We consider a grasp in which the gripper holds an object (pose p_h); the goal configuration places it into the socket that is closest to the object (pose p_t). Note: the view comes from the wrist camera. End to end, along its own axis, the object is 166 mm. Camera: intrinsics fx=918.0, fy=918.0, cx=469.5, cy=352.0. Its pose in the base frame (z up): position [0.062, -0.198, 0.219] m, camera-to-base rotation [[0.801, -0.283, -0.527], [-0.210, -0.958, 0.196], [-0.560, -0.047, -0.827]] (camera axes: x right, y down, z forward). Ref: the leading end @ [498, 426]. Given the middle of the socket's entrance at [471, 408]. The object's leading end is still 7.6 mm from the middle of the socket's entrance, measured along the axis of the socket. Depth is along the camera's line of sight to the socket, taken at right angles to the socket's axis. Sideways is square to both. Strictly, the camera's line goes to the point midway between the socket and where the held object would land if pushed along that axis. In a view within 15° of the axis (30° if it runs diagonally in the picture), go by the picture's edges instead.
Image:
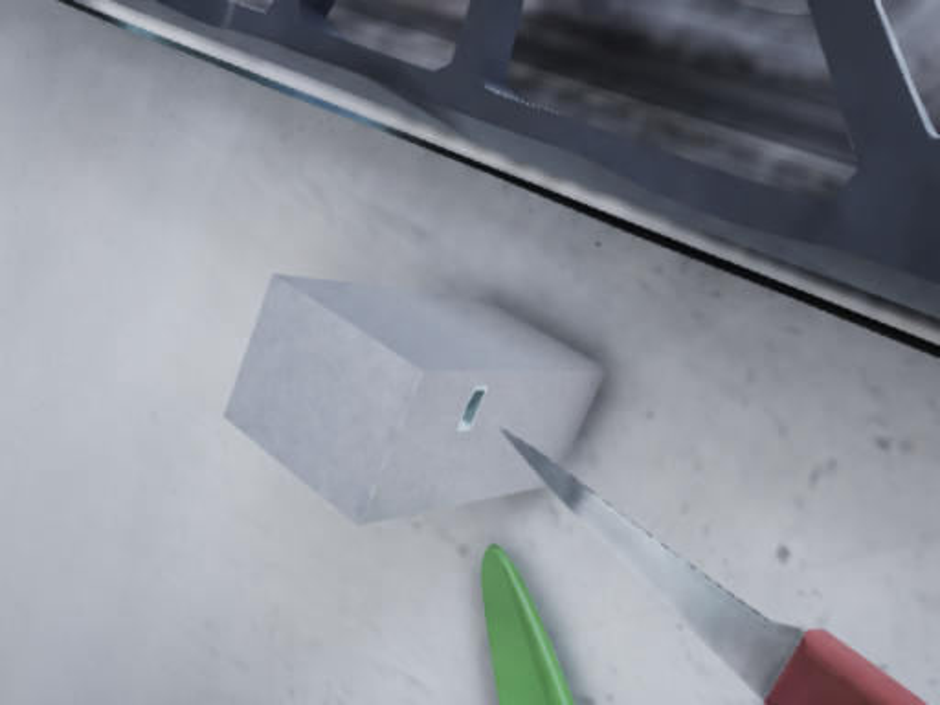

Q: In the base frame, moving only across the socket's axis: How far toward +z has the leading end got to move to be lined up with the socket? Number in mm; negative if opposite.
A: 0
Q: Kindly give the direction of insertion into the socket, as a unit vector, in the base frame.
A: [-0.73, 0.68, 0.00]
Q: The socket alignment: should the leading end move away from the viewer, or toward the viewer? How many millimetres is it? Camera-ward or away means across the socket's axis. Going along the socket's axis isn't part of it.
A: 0 mm
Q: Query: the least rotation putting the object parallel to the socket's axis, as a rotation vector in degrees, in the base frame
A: [14, 15, -1]
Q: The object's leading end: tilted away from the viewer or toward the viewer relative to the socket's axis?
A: Away
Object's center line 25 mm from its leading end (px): [567, 486]
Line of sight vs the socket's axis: 61°
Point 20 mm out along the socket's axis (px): [544, 455]
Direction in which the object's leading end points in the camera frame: [-0.49, -0.39, 0.78]
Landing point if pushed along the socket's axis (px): [472, 409]
